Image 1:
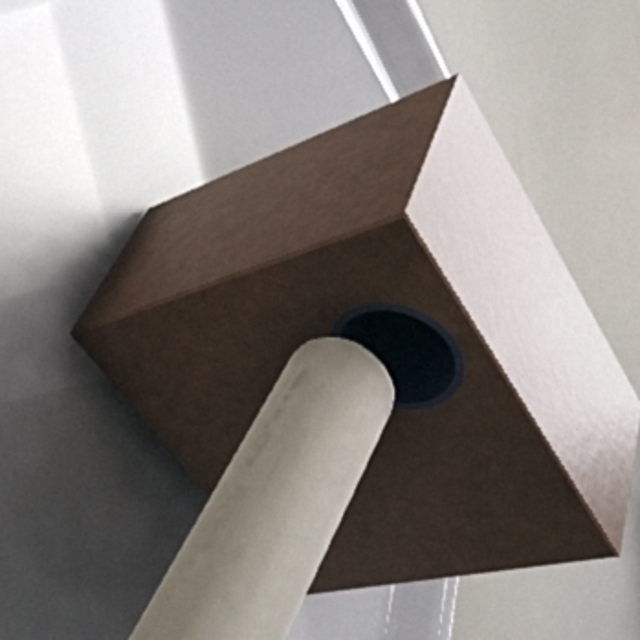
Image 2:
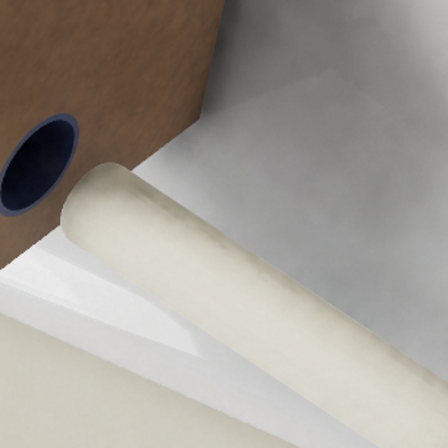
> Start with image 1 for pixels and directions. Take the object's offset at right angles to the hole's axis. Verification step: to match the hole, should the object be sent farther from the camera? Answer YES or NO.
YES
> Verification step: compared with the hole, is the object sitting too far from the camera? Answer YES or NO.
NO
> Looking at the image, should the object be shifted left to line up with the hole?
No
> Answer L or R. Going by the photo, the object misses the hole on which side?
L
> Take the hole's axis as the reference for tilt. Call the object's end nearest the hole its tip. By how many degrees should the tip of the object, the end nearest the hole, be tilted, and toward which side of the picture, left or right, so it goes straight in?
4° to the left
